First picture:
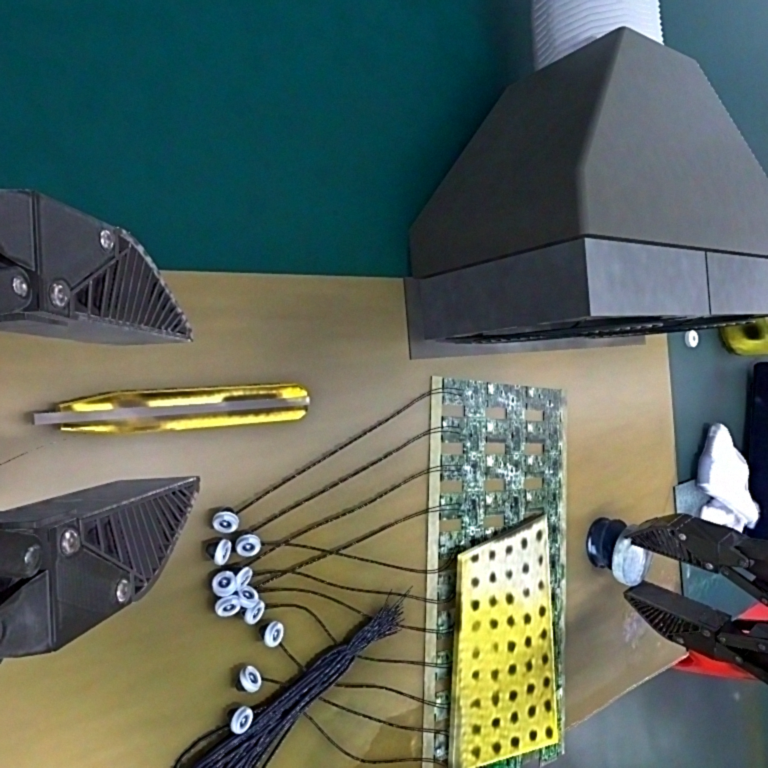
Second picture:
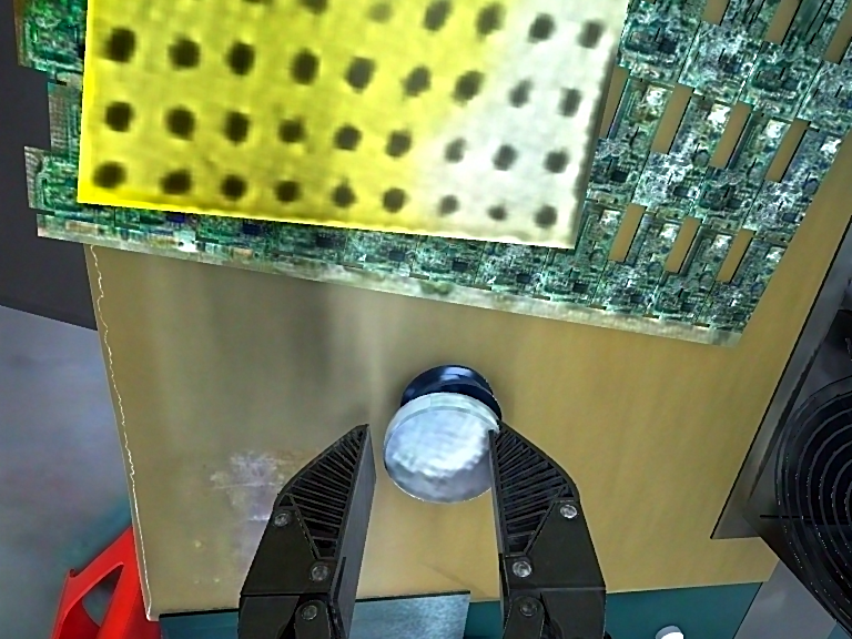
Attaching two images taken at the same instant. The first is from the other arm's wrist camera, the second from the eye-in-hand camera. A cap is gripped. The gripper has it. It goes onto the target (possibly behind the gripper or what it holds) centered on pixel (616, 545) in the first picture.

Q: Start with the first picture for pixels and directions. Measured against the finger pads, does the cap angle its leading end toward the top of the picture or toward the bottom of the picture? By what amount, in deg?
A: 1° down
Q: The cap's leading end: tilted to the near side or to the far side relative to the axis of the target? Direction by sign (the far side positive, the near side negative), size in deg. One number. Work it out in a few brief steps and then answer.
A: If it were straight, the cap would be seen about 59° from end-on
It's seen about 64° from end-on
Its back end leans 64 - 59 = 5° to the far side, so its leading end points to the near side
=> -5
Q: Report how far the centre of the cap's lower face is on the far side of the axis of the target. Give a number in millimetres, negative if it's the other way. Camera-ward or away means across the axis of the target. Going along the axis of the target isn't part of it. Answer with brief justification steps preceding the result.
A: The first picture: leading end at (628, 553), target at (616, 545)
The second picture: leading end at (445, 442), target at (453, 426)
Let g be the gap along the axis, d the offset away from the first picture's camera, and s the offset downward in the first picture
s ≈ 4.5 mm
In the first picture it looks 8.9 mm out along the axis: 0.85 g + 0.53 d = 8.9
In the second picture it looks -4.8 mm across the axis (right is positive): -0.63 d - 0.78 s = -4.8
Solving: g = 9.2 mm, d = 2.0 mm
=> 2.0
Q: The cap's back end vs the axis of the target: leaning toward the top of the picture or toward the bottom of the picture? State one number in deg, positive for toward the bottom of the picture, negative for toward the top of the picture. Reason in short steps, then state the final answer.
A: Leading end at (628, 553)
10 mm back along its center line: (640, 557)
If it were straight, that would be at (640, 555)
The difference has a component of 2.0 px toward the bottom of the picture
At about 1.33 px/mm, that's 2.0 / 1.33 = 1.5 mm
Its back end leans asin(1.5 / 10) = 9° that way, so its leading end points toward the top of the picture
=> 9
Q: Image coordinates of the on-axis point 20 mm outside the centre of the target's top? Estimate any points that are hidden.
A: (640, 549)
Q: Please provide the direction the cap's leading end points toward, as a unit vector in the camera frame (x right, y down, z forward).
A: [-0.63, -0.12, 0.76]
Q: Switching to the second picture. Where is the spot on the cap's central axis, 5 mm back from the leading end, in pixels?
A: (445, 451)
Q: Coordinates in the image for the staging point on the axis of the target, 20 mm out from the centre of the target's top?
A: (463, 459)
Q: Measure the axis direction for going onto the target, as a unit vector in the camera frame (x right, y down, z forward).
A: [-0.14, -0.43, 0.89]
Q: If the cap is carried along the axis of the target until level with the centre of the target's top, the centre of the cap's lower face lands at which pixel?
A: (441, 427)
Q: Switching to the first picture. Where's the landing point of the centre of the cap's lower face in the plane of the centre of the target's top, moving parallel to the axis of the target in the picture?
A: (617, 551)
